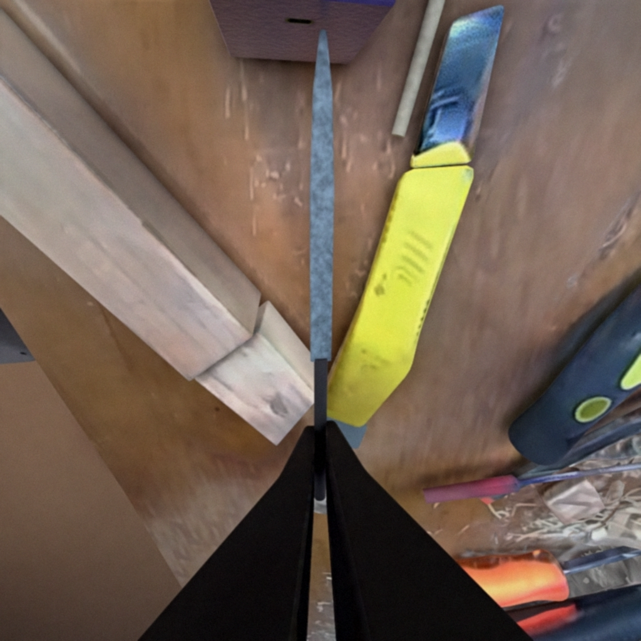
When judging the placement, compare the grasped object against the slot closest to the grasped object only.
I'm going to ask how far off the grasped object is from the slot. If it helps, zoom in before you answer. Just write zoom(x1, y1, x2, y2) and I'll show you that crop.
zoom(250, 0, 440, 190)
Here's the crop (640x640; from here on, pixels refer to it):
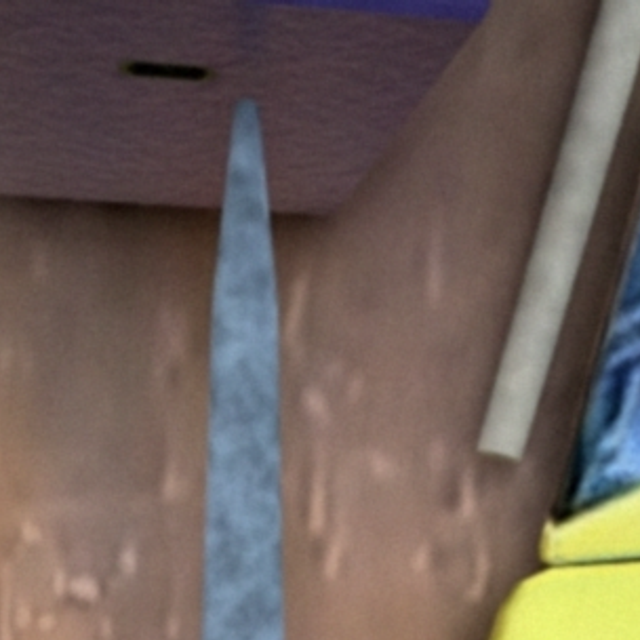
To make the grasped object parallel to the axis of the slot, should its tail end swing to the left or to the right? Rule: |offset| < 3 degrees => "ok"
ok
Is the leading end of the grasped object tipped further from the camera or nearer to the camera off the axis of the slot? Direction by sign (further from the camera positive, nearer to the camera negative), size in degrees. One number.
10
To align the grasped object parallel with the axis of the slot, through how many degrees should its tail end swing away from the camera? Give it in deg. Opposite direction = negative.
10
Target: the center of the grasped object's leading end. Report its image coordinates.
[246, 106]
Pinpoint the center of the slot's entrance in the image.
[167, 71]
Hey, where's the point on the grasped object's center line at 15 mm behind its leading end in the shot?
[244, 353]
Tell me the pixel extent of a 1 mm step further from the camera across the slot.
6.0
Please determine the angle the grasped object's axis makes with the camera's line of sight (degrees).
64
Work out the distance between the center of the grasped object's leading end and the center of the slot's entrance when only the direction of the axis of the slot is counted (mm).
1.9
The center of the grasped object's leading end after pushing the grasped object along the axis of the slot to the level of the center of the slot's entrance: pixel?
[246, 71]
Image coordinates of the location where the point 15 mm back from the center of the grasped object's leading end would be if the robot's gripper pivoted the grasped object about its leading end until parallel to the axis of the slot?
[242, 362]
